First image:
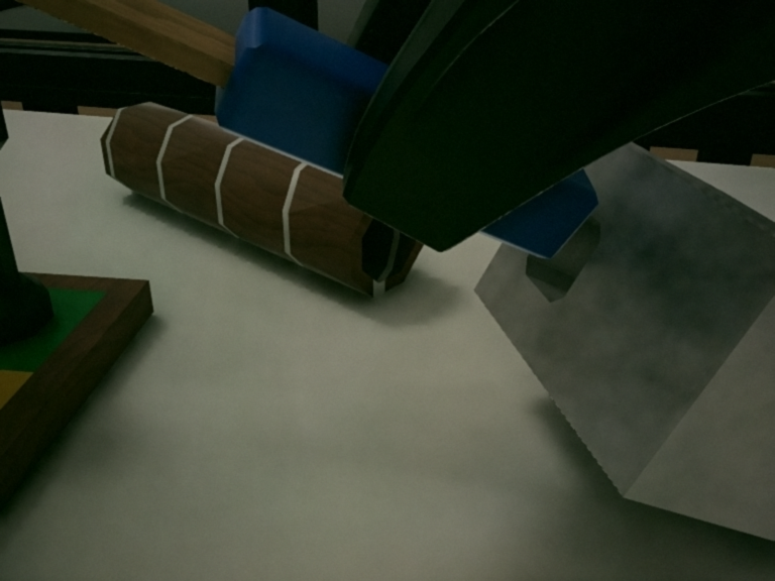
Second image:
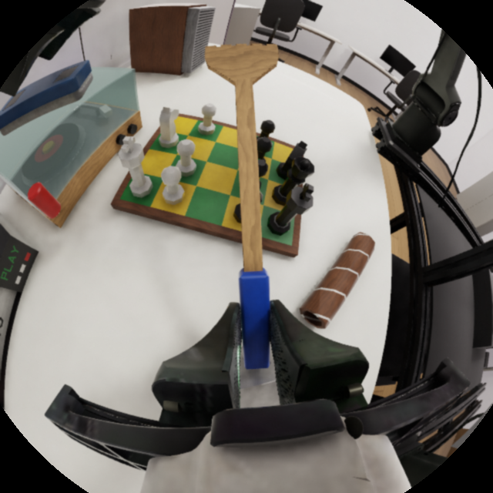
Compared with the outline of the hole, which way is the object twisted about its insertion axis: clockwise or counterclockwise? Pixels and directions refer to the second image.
It's twisted clockwise.

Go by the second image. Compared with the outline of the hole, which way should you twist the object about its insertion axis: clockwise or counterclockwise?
Twist it counterclockwise.

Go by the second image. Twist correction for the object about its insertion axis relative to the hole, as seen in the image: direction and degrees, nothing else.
counterclockwise 16°

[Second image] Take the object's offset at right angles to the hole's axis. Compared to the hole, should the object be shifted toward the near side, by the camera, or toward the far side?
Toward the far side, 8.1 mm.

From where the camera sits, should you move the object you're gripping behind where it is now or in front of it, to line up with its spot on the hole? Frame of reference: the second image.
Behind
